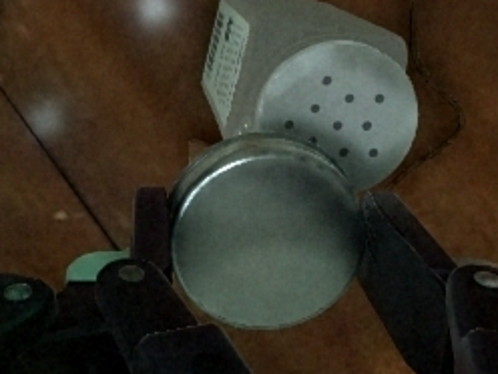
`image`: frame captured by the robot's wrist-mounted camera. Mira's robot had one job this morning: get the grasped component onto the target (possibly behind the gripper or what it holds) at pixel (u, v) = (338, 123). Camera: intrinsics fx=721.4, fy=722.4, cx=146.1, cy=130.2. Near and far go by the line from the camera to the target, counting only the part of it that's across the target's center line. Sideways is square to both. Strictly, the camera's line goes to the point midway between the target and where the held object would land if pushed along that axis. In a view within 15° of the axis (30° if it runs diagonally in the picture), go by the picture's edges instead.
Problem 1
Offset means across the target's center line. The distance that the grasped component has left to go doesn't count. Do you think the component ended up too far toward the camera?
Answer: No
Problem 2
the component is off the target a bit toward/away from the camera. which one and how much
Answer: away, 5.7 mm
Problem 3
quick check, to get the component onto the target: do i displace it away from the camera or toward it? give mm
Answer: toward the camera, 5.7 mm
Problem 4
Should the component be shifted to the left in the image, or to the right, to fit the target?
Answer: It should be shifted to the right.
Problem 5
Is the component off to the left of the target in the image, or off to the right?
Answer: It's off to the left.
